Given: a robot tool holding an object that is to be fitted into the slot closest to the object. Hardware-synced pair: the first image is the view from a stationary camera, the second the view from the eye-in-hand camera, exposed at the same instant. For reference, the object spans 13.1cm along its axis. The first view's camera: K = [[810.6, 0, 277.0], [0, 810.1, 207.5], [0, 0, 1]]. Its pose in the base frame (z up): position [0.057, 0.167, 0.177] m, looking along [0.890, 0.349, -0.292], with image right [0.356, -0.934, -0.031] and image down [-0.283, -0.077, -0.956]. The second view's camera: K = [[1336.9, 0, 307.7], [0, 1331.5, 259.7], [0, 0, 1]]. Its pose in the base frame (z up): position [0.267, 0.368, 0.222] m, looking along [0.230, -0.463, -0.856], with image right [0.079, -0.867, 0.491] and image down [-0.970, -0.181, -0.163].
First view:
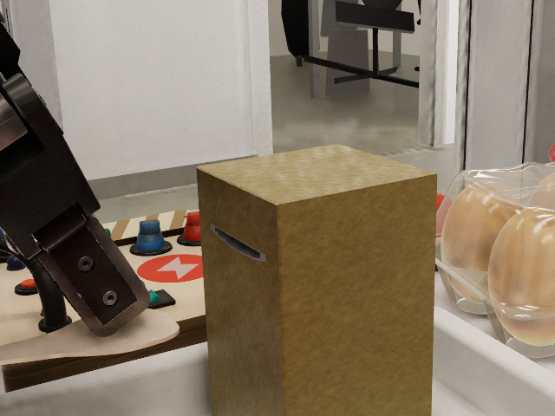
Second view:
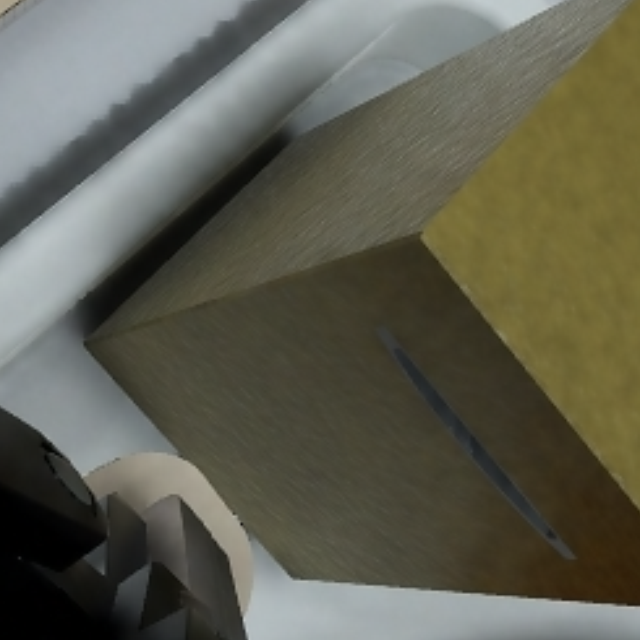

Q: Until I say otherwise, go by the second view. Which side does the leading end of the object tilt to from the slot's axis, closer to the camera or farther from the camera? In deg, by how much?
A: 4° farther
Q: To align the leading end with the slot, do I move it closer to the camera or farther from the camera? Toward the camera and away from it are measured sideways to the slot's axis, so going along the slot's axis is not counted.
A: Closer
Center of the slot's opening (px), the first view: (236, 244)
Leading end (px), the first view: (174, 322)
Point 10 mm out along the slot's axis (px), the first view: (208, 250)
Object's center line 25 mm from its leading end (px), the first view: (100, 334)
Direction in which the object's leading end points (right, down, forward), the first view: [0.90, -0.11, 0.42]
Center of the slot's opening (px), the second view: (472, 446)
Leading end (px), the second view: (219, 499)
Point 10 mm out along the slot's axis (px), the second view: (425, 505)
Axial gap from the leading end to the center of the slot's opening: 19.3 mm
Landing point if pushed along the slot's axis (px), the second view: (309, 398)
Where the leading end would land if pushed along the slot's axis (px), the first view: (226, 308)
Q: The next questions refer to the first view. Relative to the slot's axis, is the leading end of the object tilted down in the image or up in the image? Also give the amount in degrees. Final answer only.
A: 4° down
